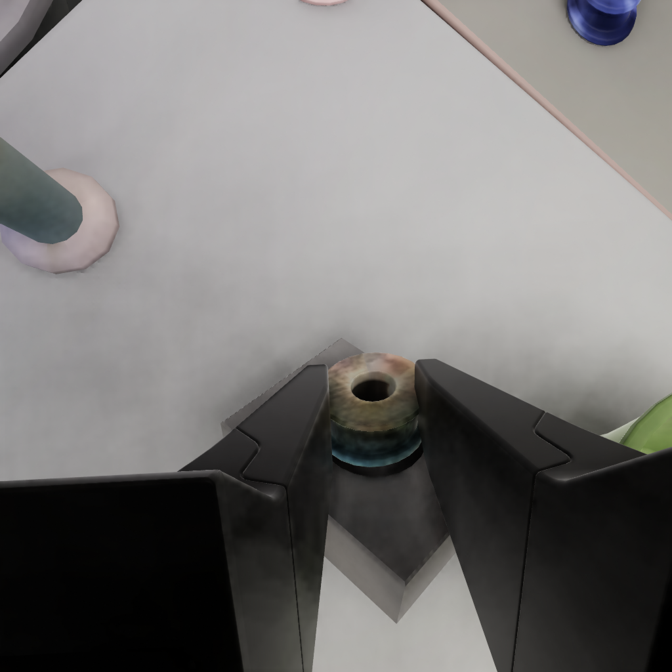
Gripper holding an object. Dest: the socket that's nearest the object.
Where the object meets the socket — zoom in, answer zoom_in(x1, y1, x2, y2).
zoom_in(260, 360, 450, 550)
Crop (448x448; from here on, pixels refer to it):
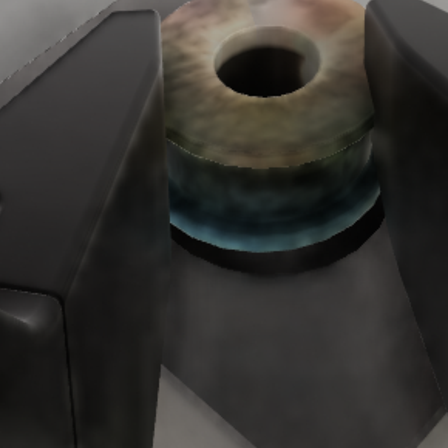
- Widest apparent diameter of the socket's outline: 259 px
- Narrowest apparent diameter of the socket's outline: 204 px
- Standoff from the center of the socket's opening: 4.8 mm
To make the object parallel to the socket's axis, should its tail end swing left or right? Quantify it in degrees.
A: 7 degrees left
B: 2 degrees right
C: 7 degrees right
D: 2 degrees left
C
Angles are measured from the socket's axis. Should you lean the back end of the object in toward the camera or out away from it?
toward
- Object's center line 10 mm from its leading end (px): (259, 74)
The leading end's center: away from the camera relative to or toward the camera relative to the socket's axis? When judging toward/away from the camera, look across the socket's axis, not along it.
Toward
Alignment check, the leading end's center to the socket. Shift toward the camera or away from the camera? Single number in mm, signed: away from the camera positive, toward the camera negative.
+2.8
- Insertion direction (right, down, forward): [-0.02, 0.74, 0.67]
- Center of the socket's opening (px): (265, 165)
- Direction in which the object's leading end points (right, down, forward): [0.09, 0.80, 0.59]
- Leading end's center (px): (264, 156)
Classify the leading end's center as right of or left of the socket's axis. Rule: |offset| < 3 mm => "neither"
neither
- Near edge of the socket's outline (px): (254, 276)
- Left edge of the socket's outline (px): (137, 151)
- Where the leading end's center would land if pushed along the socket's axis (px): (261, 189)
